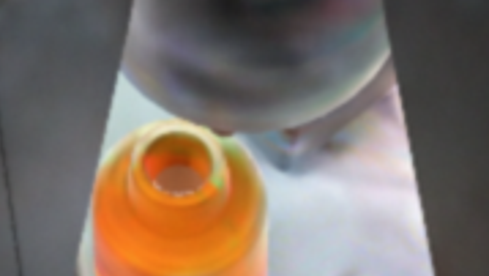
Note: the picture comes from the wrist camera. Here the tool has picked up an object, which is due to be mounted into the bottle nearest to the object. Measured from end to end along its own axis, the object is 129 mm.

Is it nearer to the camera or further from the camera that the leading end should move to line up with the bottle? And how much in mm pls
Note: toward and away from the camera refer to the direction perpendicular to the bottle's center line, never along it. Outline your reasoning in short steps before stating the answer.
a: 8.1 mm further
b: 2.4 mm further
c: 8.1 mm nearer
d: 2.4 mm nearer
Leading end at (223, 121), bottle at (178, 162)
Gap along the axis ≈ 25.3 mm
Pushed straight in, it lands at (220, 173)
Its miss has a component of 10.2 px nearer to the camera
Scale that way ≈ 4.22 px/mm
Offset = 10.2 / 4.22 = 2.4 mm
Answer: b

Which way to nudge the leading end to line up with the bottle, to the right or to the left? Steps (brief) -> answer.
Leading end at (223, 121), bottle at (178, 162)
Gap along the axis ≈ 25.3 mm
Pushed straight in, it lands at (220, 173)
Its miss has a component of 42.3 px to the right
Scale that way ≈ 4.64 px/mm
Offset = 42.3 / 4.64 = 9.1 mm
Answer: left

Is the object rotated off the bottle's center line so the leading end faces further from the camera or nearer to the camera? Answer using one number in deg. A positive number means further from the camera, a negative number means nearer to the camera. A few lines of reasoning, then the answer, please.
If it were straight, the object would be seen about 26° from end-on
It's seen about 12° from end-on
Its upper end leans 26 - 12 = 14° nearer to the camera, so its leading end points further from the camera
Answer: 14

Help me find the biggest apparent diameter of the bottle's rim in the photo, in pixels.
67 px

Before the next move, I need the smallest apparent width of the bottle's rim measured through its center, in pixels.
61 px

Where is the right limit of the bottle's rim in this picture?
(212, 163)

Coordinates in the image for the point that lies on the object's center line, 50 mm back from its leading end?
(229, 53)

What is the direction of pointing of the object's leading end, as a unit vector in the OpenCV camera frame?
[0.11, 0.13, 0.99]
